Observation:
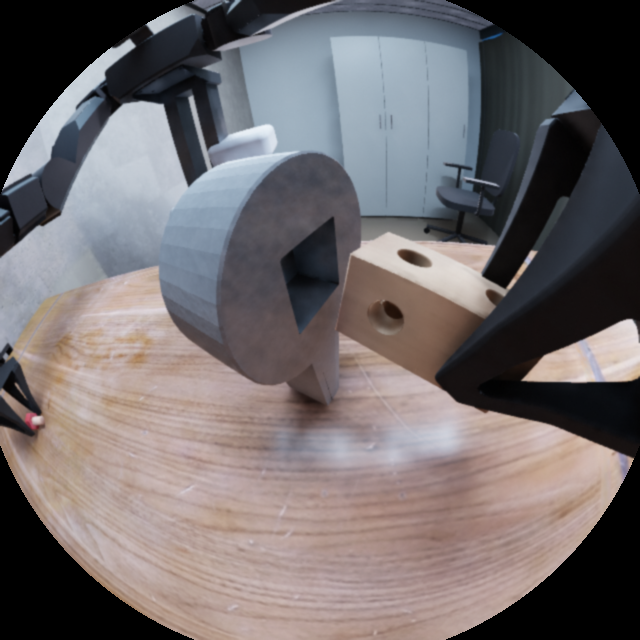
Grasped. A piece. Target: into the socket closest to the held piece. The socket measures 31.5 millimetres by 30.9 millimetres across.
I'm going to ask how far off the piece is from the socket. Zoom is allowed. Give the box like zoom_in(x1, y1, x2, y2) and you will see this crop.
zoom_in(230, 120, 590, 480)
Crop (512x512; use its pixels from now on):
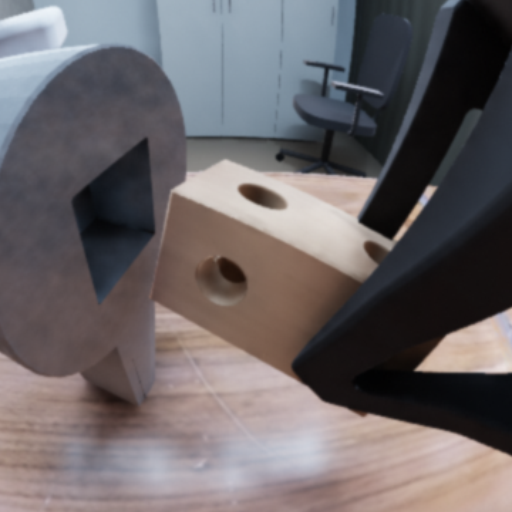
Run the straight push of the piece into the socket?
Not yet. Tilt the piece's rear end 9 degrees toward the top of the picture, pivoting on its leading end. Twist it 11 degrees anticlockwise, as seen from its rear end. Move the piece 2.8 mm toward the bottom of the picture and 8.7 mm nearer to the camera. Then slide it straight in.
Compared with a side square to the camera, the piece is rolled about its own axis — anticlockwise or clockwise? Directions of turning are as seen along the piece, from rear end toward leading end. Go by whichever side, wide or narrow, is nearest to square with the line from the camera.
Anticlockwise
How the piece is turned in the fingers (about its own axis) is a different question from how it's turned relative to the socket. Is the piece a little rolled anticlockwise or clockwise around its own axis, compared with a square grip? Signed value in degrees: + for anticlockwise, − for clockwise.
-13
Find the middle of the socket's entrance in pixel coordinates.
(123, 220)
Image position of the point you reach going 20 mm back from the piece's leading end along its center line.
(261, 260)
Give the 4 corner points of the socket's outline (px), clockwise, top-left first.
(70, 199), (147, 136), (155, 233), (99, 305)
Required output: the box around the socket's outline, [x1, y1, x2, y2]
[70, 136, 155, 305]
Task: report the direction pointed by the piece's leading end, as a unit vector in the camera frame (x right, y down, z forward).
[-0.81, -0.45, 0.38]
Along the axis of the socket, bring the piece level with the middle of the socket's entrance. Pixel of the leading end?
(140, 213)
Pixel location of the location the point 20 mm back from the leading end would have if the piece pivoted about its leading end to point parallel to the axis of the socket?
(265, 247)
